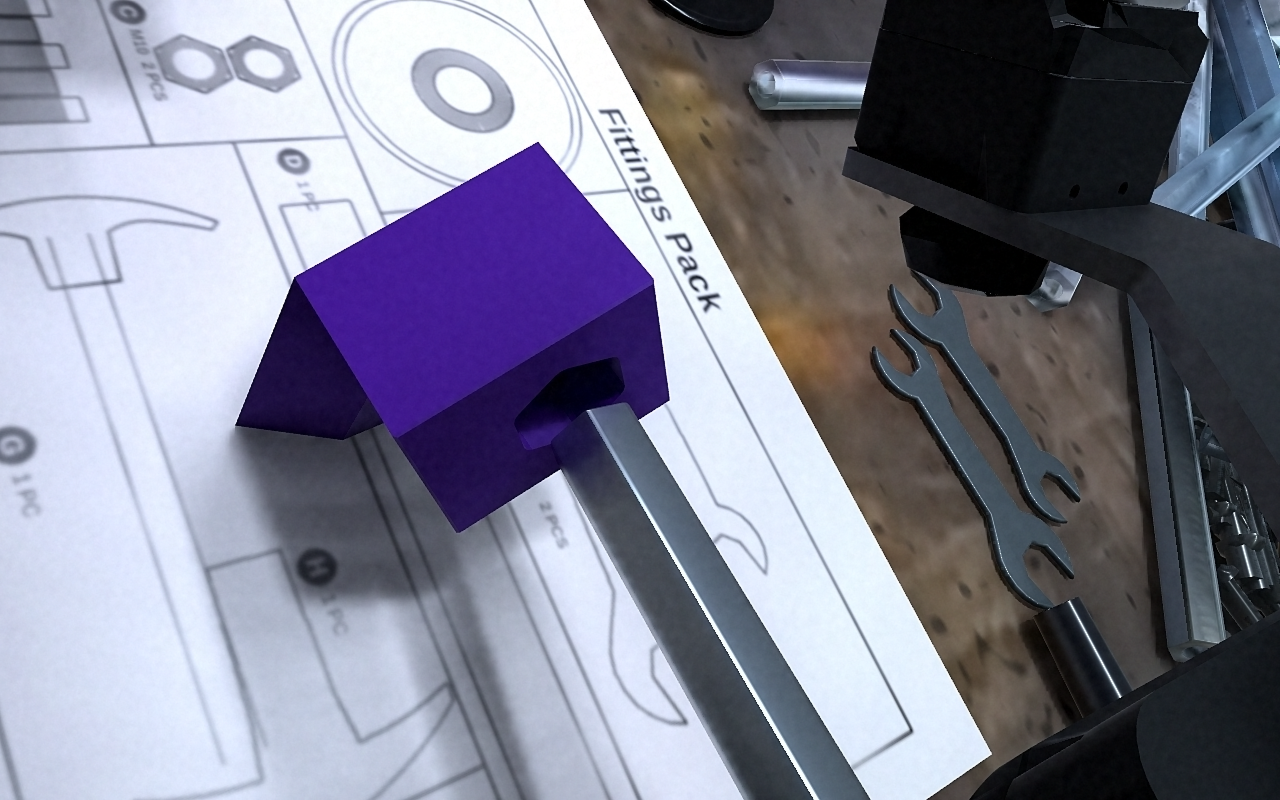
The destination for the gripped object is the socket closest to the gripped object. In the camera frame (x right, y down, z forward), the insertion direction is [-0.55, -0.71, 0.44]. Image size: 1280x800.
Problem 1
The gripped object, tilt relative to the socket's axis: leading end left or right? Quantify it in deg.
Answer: 5 degrees right
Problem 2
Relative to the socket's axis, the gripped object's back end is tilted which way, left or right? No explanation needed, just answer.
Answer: left
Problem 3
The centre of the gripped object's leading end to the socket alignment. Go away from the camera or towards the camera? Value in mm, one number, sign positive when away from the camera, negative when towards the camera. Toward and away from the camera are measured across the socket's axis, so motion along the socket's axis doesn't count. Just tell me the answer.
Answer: -7
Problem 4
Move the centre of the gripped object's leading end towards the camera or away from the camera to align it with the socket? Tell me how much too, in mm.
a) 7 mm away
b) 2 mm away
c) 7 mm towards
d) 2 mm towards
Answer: c
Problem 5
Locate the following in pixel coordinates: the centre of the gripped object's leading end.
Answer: [591, 431]
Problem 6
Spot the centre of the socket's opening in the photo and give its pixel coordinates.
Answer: [571, 404]
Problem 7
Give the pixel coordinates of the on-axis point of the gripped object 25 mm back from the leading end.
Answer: [655, 542]
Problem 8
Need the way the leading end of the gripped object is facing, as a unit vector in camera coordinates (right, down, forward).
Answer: [-0.47, -0.76, 0.45]
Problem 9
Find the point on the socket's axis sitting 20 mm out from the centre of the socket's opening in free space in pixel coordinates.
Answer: [631, 486]
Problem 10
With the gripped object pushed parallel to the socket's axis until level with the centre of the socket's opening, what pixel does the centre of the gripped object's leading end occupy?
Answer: [581, 418]
